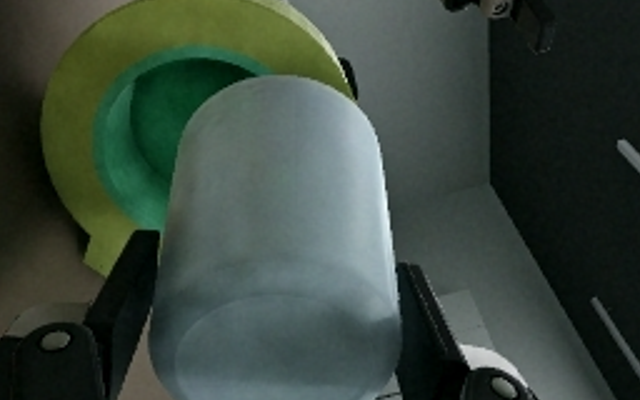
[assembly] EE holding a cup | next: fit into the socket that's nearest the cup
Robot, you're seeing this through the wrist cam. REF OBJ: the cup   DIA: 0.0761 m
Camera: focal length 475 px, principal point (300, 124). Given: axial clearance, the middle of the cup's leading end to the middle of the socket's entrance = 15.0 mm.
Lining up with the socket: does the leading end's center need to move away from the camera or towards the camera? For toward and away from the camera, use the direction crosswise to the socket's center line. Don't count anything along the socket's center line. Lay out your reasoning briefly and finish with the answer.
Leading end at (279, 169), socket at (204, 155)
Gap along the axis ≈ 15.0 mm
Pushed straight in, it lands at (279, 152)
Its miss has a component of 16.2 px towards the camera
Scale that way ≈ 2.24 px/mm
Offset = 16.2 / 2.24 = 7.2 mm
=> Away
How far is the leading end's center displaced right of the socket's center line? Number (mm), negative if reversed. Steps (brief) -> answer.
Leading end at (279, 169), socket at (204, 155)
Gap along the axis ≈ 15.0 mm
Pushed straight in, it lands at (279, 152)
Its miss has a component of 73.4 px right
Scale that way ≈ 2.49 px/mm
Offset = 73.4 / 2.49 = 29.5 mm
=> 29.5
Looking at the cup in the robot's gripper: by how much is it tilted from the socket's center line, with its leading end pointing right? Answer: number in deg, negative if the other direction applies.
-1
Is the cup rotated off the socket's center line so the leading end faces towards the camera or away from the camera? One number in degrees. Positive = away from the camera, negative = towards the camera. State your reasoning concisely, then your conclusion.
If it were straight, the cup would be seen about 27° from end-on
It's seen about 32° from end-on
Its rear end leans 32 - 27 = 5° away from the camera, so its leading end points towards the camera
=> -5
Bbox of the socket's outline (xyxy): [103, 58, 303, 238]
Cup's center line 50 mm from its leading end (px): (277, 263)
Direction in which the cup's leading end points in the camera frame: [-0.03, -0.44, 0.90]
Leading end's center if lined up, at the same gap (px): (198, 172)
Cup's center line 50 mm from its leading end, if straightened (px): (277, 251)
